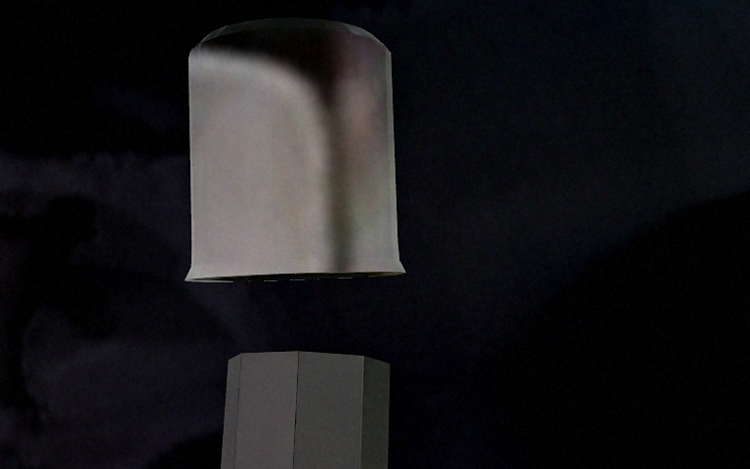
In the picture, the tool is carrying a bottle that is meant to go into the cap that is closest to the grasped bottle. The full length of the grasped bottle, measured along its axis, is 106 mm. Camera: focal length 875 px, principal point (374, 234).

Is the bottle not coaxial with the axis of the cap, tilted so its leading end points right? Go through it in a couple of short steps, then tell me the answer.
Leading end at (308, 360)
10 mm back along its center line: (305, 456)
If it were straight, that would be at (311, 455)
The difference has a component of 6.5 px left
At about 9.5 px/mm, that's 6.5 / 9.5 = 0.7 mm
Its tail end leans asin(0.7 / 10) = 4° that way, so its leading end points right
=> yes
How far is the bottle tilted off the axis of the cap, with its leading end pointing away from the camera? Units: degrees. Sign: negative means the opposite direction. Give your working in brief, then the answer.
Leading end at (308, 360)
10 mm back along its center line: (305, 456)
If it were straight, that would be at (311, 455)
The difference has a component of 3.0 px toward the camera
At about 1.61 px/mm, that's 3.0 / 1.61 = 1.9 mm
Its tail end leans asin(1.9 / 10) = 11° that way, so its leading end points away from the camera
=> 11
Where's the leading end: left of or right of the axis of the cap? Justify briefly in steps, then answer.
Leading end at (308, 360), cap at (297, 277)
Gap along the axis ≈ 9.0 mm
Pushed straight in, it lands at (306, 277)
Its miss has a component of 8.9 px right
Scale that way ≈ 9.3 px/mm
Offset = 8.9 / 9.3 = 1.0 mm
=> right
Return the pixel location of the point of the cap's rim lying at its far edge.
(297, 279)
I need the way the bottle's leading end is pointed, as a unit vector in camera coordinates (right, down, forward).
[0.02, -0.96, 0.27]
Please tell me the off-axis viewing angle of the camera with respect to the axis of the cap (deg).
88°
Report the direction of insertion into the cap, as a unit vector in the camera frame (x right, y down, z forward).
[-0.04, -1.00, 0.08]
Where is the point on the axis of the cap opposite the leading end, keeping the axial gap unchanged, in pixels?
(299, 361)
